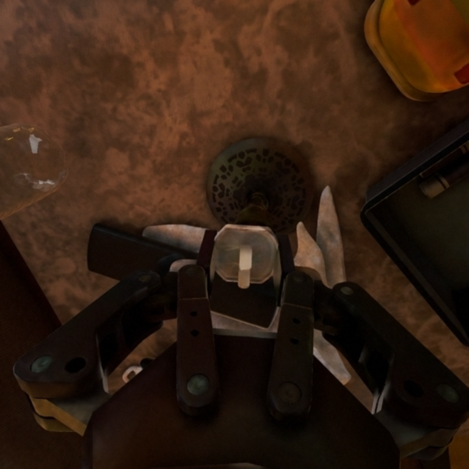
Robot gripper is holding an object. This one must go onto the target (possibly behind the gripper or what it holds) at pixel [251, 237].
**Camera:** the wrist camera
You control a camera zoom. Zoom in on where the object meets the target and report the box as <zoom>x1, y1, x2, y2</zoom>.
<zoom>160, 150, 330, 320</zoom>
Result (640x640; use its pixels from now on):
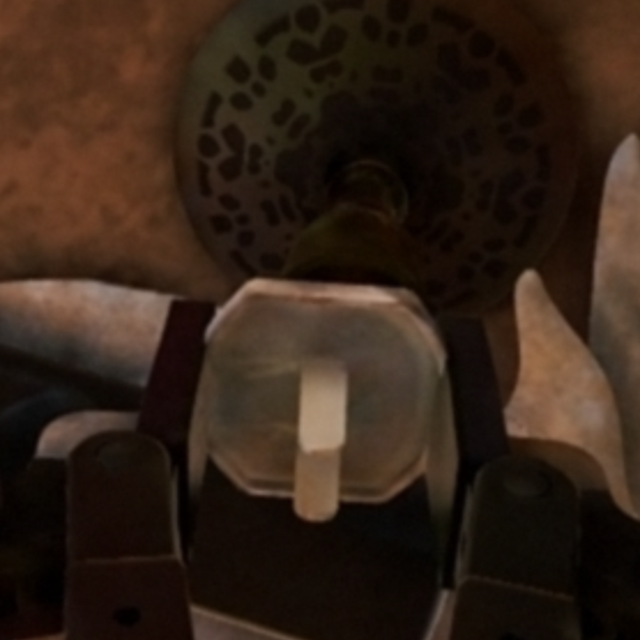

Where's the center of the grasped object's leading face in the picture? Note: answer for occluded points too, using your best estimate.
(322, 389)

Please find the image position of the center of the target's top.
(346, 330)

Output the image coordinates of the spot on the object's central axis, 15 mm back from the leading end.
(319, 464)

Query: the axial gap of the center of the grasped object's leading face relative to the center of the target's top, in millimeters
31.1 mm

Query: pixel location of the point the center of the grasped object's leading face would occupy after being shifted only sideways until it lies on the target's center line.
(331, 428)

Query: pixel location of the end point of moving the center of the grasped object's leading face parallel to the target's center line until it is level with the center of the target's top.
(338, 296)

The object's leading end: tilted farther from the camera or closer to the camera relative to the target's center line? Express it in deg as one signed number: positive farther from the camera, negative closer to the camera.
-11.7

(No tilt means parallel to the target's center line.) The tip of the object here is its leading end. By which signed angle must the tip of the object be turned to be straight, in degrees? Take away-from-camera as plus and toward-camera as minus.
+11.7°

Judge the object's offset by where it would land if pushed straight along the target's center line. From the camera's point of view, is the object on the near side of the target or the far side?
The near side.

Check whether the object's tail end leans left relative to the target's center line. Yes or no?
no

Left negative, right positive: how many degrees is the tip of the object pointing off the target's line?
-4.8°

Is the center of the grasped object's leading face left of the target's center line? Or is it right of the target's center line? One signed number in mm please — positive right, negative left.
-2.3
